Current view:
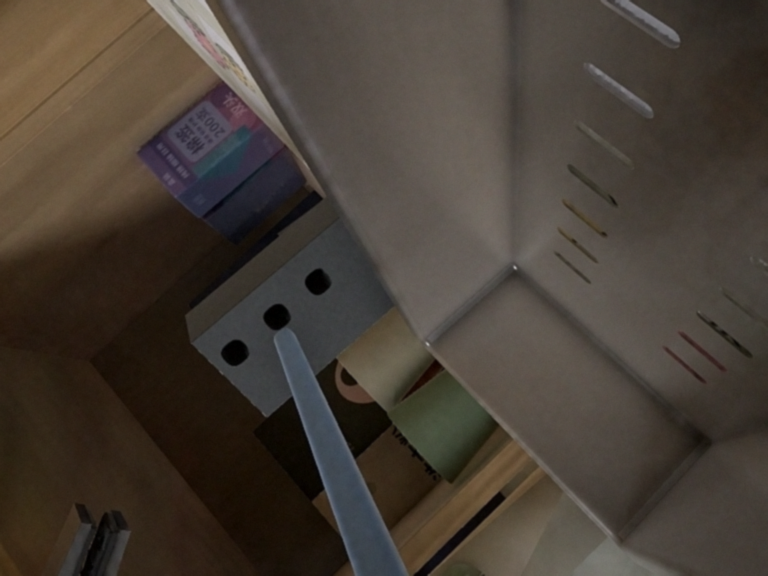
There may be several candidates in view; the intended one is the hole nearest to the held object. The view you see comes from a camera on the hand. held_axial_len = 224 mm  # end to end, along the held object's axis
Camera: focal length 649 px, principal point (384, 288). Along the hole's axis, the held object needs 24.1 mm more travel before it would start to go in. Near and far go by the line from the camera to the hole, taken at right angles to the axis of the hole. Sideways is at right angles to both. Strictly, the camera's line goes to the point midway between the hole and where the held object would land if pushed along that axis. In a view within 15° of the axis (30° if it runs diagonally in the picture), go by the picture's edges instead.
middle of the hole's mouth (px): (277, 317)
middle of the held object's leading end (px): (284, 336)
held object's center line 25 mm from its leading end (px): (304, 386)
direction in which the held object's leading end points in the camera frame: [-0.31, -0.35, 0.89]
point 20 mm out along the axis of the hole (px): (292, 341)
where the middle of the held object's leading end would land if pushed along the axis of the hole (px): (266, 307)

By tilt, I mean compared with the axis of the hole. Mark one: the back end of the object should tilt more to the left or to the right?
right

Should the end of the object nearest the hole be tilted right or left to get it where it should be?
left

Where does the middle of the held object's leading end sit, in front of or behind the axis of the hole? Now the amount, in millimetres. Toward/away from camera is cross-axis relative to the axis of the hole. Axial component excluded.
4.0 mm in front

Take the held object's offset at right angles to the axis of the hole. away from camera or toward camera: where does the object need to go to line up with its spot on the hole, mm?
away from camera, 4.0 mm

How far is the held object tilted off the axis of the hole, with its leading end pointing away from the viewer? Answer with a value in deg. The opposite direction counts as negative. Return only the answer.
-3

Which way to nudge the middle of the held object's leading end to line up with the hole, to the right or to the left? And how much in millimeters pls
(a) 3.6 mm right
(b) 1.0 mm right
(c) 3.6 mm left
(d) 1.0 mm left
b

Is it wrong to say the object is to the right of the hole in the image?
Yes
